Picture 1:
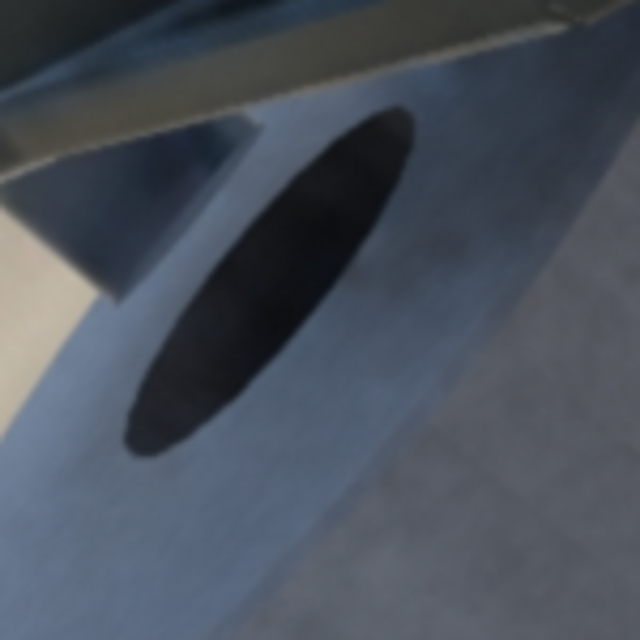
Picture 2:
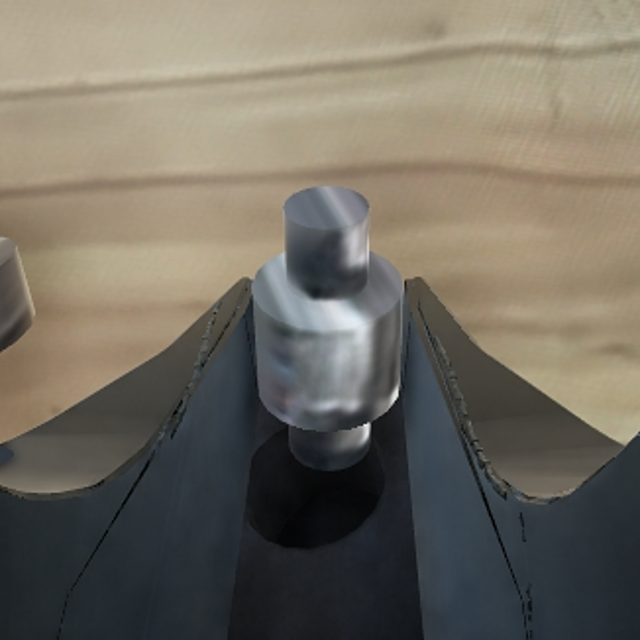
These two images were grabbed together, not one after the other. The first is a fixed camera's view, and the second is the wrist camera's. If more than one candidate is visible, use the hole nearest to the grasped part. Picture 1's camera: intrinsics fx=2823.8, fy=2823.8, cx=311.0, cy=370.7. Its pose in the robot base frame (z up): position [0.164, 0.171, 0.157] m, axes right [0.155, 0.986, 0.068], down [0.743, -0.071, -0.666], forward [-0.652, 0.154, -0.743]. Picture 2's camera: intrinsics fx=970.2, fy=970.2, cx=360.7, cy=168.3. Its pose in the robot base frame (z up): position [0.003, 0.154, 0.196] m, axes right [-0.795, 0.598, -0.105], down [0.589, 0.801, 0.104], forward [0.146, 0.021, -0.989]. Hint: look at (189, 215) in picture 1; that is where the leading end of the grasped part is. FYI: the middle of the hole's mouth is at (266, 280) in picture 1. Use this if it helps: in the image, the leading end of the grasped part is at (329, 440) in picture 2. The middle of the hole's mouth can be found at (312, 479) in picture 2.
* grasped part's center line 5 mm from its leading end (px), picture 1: (119, 157)
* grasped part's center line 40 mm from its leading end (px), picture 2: (326, 226)
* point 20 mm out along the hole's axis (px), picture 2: (282, 402)
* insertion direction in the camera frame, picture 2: [0.19, 0.77, 0.61]
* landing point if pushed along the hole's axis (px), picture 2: (335, 457)
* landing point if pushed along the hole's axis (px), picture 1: (251, 264)
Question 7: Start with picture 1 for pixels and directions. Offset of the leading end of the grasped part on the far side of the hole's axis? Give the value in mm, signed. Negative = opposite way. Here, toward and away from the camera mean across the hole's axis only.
5.1
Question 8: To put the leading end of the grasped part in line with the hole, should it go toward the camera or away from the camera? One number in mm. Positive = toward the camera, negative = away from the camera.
5.1
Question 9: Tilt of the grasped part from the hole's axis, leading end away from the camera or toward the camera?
toward
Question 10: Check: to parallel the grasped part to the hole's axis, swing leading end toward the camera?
no
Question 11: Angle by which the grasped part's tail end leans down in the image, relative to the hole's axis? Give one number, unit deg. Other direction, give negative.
-1
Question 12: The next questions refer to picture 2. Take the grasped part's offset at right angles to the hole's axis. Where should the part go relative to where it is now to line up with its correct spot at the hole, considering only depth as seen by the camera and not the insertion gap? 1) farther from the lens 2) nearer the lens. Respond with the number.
2
